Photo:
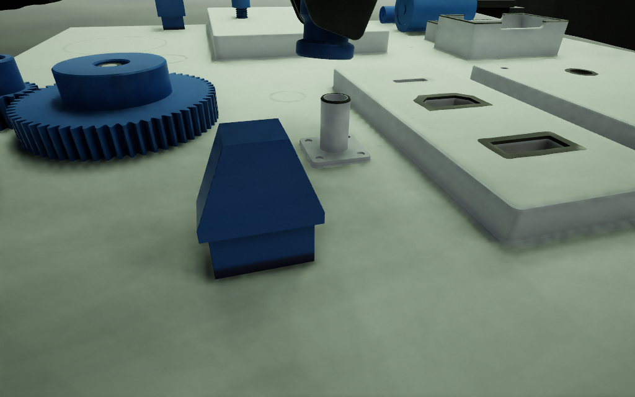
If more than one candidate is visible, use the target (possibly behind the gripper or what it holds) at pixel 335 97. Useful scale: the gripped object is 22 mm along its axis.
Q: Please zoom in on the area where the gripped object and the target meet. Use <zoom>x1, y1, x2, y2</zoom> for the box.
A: <zoom>250, 0, 370, 120</zoom>
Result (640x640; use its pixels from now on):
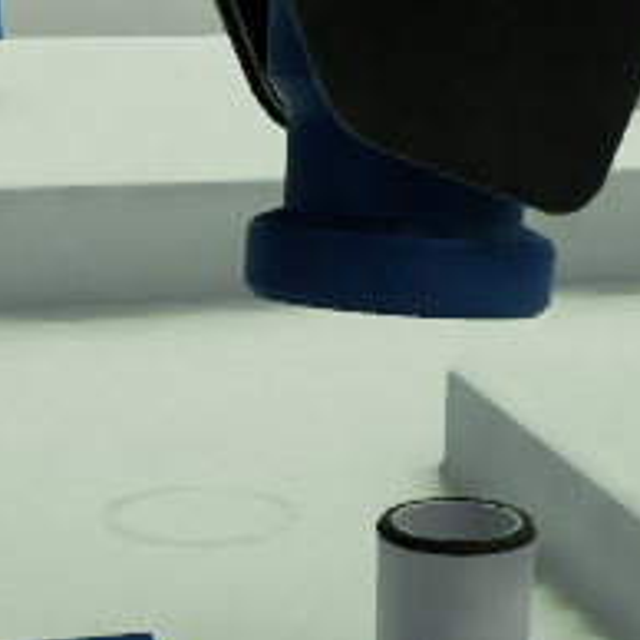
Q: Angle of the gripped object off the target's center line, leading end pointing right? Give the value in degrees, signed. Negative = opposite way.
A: -3
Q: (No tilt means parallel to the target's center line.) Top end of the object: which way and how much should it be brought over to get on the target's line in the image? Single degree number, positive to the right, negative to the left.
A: -3°
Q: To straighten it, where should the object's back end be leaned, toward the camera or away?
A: It should be leaned toward the camera.
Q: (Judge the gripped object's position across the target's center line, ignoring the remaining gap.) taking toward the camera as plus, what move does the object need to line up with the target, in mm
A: -3 mm
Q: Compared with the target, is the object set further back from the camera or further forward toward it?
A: Further forward
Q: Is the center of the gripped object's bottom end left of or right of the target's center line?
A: left
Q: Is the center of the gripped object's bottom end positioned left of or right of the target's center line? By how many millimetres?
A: left, 3 mm
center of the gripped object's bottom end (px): (396, 303)
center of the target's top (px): (457, 519)
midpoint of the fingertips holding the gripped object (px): (409, 161)
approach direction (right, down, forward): [-0.01, 0.84, 0.53]
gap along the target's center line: 11 mm
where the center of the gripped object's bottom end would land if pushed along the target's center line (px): (391, 535)
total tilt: 8 degrees
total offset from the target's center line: 4 mm
